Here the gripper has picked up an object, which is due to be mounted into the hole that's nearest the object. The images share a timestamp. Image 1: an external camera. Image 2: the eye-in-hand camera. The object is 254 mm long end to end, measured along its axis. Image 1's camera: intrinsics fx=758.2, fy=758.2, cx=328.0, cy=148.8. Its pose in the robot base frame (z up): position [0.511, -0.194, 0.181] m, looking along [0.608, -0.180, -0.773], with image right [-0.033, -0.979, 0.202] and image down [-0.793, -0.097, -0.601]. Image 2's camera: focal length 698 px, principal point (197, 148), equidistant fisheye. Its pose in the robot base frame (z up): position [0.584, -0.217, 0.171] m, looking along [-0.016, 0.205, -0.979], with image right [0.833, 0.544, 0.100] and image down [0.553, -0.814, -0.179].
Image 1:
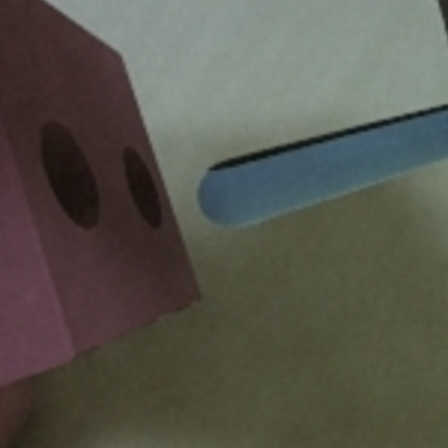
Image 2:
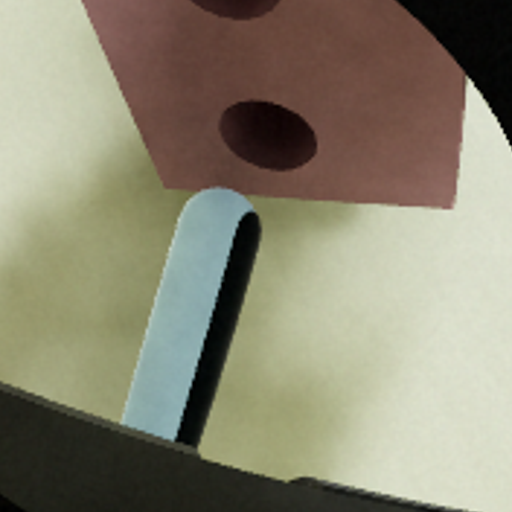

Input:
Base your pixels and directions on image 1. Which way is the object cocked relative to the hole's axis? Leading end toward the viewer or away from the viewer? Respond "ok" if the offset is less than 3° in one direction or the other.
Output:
Toward
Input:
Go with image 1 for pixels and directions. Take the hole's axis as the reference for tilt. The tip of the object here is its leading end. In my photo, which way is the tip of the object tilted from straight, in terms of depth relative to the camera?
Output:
Toward the camera
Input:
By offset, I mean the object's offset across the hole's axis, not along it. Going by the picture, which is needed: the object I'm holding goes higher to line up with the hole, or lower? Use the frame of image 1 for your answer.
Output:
higher
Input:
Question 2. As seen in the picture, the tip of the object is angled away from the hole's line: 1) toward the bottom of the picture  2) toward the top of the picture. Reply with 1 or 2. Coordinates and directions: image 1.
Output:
2
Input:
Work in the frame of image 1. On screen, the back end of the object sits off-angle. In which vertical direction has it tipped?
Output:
Down
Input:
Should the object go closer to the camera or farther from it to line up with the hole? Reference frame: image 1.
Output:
Closer
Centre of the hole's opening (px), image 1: (143, 187)
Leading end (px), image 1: (198, 204)
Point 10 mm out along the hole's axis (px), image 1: (194, 168)
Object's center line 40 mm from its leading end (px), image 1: (399, 149)
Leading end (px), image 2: (229, 193)
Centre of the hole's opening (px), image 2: (267, 137)
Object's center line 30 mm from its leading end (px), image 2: (176, 367)
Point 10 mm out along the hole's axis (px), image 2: (255, 187)
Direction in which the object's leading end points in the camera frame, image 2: [0.28, -0.84, 0.46]
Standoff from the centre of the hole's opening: 7.6 mm
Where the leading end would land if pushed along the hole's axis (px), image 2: (239, 157)
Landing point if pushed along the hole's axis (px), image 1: (161, 217)
